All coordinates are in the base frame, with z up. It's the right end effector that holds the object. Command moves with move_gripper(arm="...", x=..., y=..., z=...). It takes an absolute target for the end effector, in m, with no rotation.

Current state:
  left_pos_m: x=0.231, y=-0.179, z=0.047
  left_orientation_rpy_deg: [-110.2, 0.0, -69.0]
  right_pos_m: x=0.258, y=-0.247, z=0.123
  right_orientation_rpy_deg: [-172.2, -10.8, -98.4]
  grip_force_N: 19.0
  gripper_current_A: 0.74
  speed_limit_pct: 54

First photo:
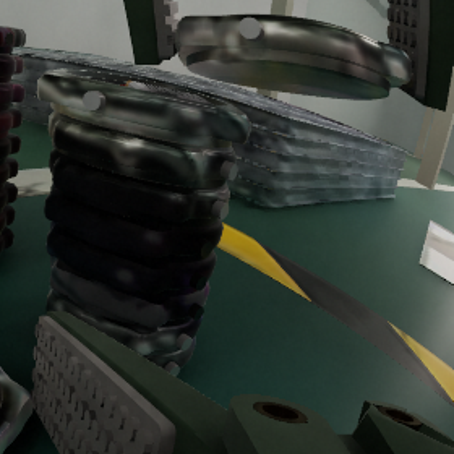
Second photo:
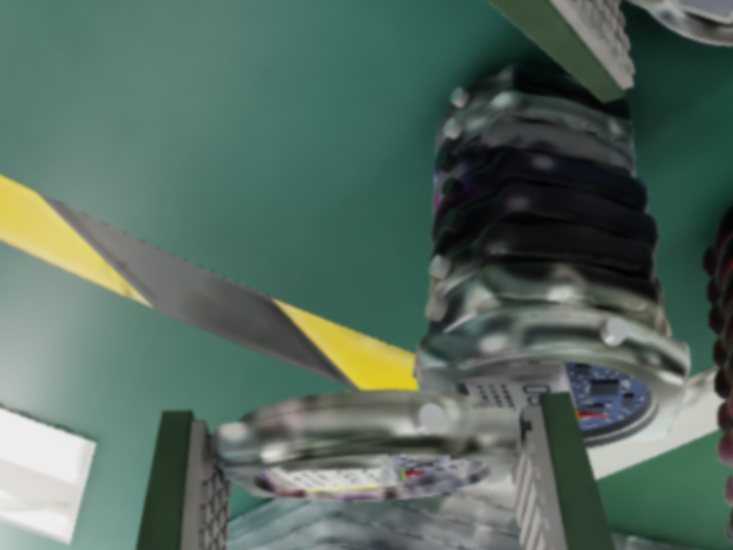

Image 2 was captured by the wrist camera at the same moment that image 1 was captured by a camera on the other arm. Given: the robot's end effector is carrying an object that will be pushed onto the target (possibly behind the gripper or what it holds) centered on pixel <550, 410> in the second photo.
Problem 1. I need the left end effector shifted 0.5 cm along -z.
move_gripper(arm="left", x=0.231, y=-0.179, z=0.042)
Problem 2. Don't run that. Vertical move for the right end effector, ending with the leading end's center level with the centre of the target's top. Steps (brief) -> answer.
Now at x=0.258, y=-0.247, z=0.123
Move by x=0.000, y=0.000, z=-0.009
x: 0.258 + 0.000 = 0.258
y: -0.247 + 0.000 = -0.247
z: 0.123 - 0.009 = 0.114
Answer: move_gripper(arm="right", x=0.258, y=-0.247, z=0.114)
